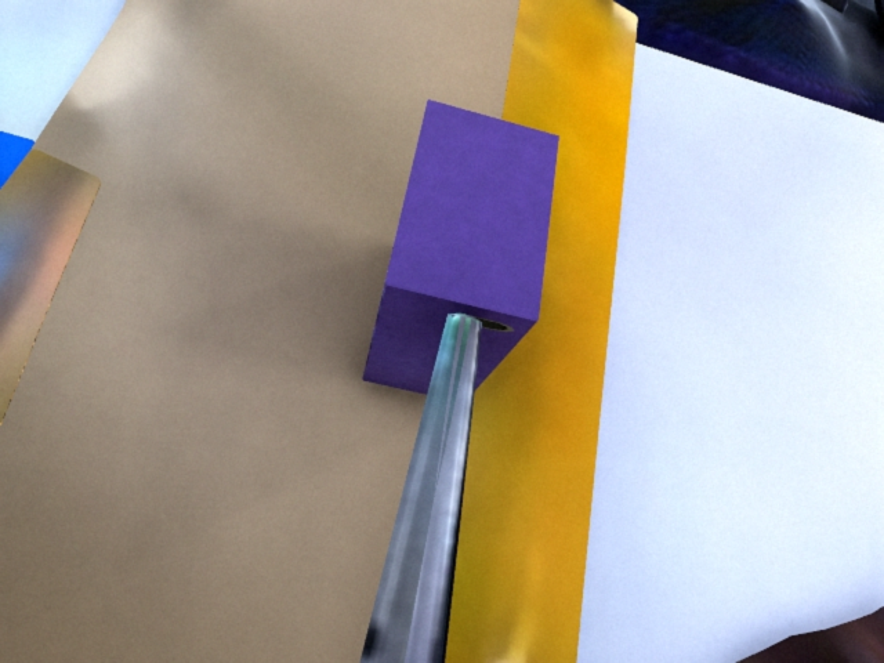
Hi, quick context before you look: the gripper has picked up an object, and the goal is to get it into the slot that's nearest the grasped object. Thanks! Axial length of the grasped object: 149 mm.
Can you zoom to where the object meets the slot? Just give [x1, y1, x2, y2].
[370, 240, 610, 480]
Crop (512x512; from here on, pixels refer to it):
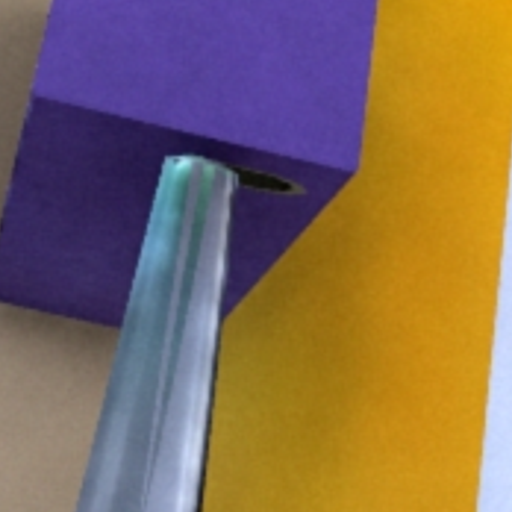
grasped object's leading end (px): (203, 159)
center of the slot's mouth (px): (238, 176)
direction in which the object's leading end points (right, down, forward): [0.18, -0.90, 0.40]
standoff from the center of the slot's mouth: 0.18 cm
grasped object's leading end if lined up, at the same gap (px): (236, 190)
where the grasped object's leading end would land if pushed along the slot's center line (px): (205, 144)
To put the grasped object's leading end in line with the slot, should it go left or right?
right
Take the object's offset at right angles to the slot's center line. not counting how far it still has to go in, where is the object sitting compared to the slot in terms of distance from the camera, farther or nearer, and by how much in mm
nearer, 6.4 mm
